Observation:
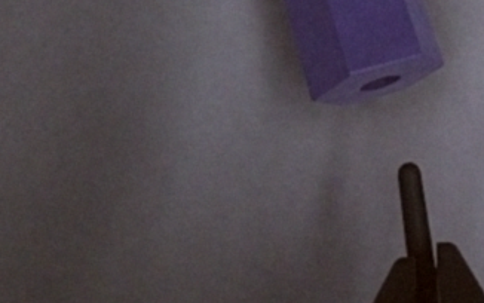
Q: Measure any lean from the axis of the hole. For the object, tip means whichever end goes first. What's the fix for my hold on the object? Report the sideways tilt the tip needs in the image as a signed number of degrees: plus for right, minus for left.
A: -9°
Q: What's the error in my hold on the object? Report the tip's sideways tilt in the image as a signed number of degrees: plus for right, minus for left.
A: 9°
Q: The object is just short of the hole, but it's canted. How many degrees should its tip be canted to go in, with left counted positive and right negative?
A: +9°
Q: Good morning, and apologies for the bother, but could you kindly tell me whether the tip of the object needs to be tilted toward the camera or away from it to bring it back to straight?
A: Away
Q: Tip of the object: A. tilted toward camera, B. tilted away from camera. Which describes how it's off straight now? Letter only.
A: A
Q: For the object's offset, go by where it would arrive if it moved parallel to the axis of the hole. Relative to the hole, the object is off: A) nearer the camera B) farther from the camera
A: A
